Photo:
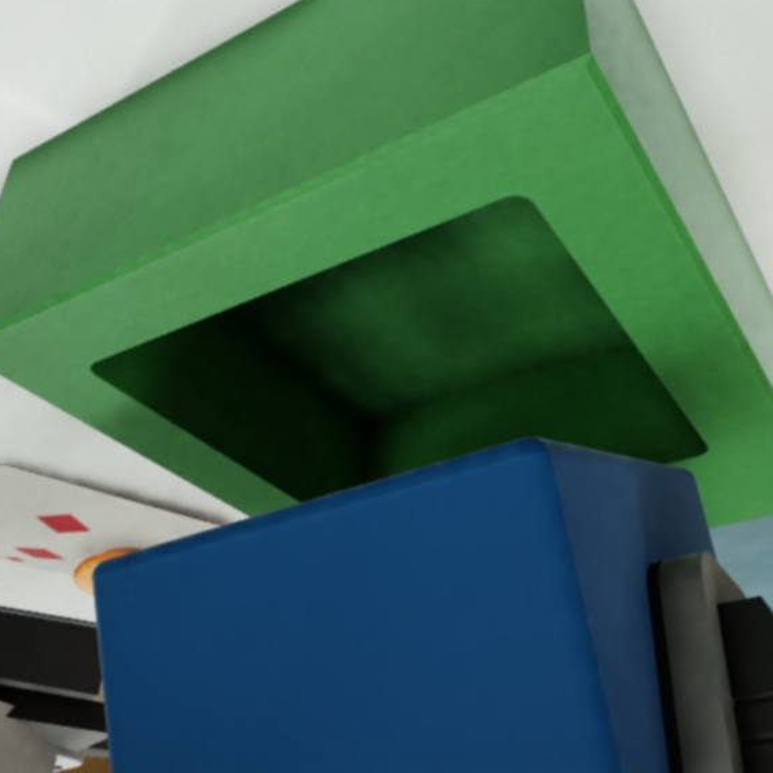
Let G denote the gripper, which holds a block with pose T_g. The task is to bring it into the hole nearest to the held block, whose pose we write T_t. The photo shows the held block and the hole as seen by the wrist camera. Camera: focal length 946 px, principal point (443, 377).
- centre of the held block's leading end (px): (421, 509)
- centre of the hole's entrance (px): (420, 413)
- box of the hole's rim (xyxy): [82, 189, 712, 540]
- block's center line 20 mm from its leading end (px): (448, 655)
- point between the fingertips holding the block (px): (455, 639)
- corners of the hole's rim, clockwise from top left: (82, 367), (524, 189), (712, 452), (361, 540)
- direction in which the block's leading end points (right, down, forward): [-0.19, -0.95, 0.26]
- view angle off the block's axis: 83°
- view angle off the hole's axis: 59°
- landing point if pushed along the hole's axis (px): (422, 419)
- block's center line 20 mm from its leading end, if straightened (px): (419, 651)

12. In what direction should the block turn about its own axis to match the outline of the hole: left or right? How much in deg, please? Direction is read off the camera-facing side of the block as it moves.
1° right

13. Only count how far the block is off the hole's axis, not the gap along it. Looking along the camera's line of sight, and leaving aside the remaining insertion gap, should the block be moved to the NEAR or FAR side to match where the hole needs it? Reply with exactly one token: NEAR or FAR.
NEAR

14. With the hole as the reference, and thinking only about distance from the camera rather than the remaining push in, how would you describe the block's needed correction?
Closer to the camera

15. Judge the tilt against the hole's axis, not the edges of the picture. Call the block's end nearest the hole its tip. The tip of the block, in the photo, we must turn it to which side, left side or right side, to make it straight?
right

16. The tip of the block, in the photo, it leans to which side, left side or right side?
left

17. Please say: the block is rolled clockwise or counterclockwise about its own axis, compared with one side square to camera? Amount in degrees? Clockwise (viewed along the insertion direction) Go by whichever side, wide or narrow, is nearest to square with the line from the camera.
29° counterclockwise

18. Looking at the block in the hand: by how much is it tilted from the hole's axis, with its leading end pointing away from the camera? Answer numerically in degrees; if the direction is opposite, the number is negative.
-18
